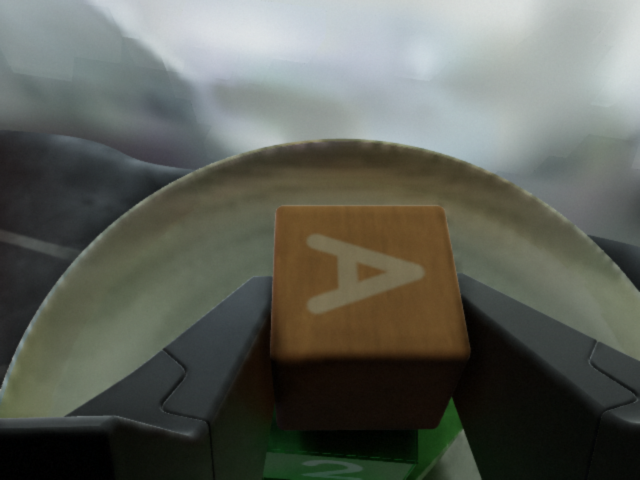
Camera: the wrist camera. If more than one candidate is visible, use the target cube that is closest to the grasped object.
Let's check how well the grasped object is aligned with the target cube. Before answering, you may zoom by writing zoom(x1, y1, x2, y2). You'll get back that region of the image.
zoom(200, 160, 520, 480)
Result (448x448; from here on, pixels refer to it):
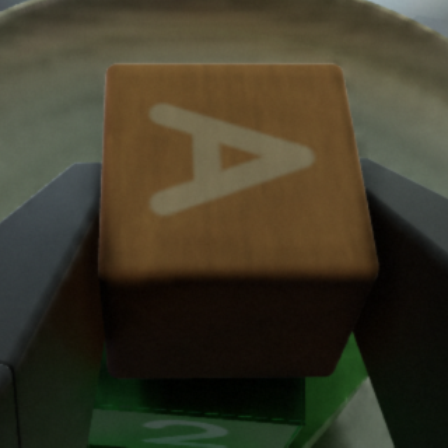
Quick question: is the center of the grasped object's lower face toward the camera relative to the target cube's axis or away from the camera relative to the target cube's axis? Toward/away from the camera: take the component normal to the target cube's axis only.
away
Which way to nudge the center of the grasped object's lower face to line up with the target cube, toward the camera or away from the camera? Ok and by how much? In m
toward, 0.0029 m
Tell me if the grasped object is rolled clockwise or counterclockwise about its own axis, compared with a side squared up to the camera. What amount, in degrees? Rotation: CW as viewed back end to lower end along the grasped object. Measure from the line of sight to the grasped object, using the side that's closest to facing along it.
counterclockwise, 10 degrees
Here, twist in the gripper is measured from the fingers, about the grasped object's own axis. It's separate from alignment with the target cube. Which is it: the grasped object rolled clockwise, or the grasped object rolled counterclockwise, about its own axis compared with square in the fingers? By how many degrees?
clockwise, 1 degree
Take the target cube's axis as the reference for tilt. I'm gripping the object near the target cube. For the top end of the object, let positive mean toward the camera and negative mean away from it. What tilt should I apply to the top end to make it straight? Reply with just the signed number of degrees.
7
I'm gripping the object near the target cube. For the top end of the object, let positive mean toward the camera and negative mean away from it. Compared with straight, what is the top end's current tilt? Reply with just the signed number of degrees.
-7
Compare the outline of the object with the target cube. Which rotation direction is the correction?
Clockwise
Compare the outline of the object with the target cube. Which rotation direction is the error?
Counterclockwise
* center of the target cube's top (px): (194, 301)
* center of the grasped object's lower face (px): (215, 277)
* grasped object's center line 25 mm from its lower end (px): (229, 177)
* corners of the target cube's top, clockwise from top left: (96, 192), (305, 207), (306, 427), (68, 408)
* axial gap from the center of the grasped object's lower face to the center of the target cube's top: 0.0027 m
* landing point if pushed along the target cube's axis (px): (214, 284)
